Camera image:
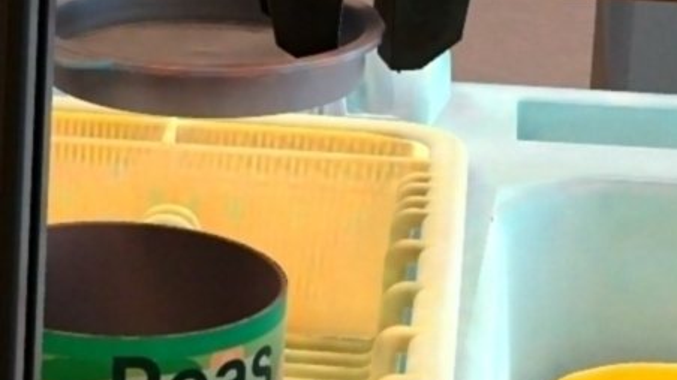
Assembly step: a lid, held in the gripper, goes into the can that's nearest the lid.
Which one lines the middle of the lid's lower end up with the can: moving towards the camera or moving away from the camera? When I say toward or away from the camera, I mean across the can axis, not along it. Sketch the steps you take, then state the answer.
Lower end at (204, 72), can at (117, 277)
Gap along the axis ≈ 41.4 mm
Pushed straight in, it lands at (196, 284)
Its miss has a component of 3.8 px towards the camera
Scale that way ≈ 1.84 px/mm
Offset = 3.8 / 1.84 = 2.1 mm
Answer: away
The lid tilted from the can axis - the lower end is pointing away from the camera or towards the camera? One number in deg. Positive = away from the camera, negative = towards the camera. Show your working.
If it were straight, the lid would be seen about 73° from end-on
It's seen about 74° from end-on
Its upper end leans 74 - 73 = 1° away from the camera, so its lower end points towards the camera
Answer: -1
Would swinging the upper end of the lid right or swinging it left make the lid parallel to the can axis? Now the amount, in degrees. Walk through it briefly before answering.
Lower end at (204, 72)
10 mm back along its center line: (205, 19)
If it were straight, that would be at (206, 20)
The difference has a component of 1.2 px left
At about 5.5 px/mm, that's 1.2 / 5.5 = 0.2 mm
Its upper end leans asin(0.2 / 10) = 1° that way, so its lower end points right
Answer: right, 1°
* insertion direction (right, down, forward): [-0.06, 0.95, 0.32]
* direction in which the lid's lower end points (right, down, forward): [-0.04, 0.95, 0.31]
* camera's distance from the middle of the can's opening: 65.3 cm
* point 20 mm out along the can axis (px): (120, 176)
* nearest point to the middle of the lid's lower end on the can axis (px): (124, 66)
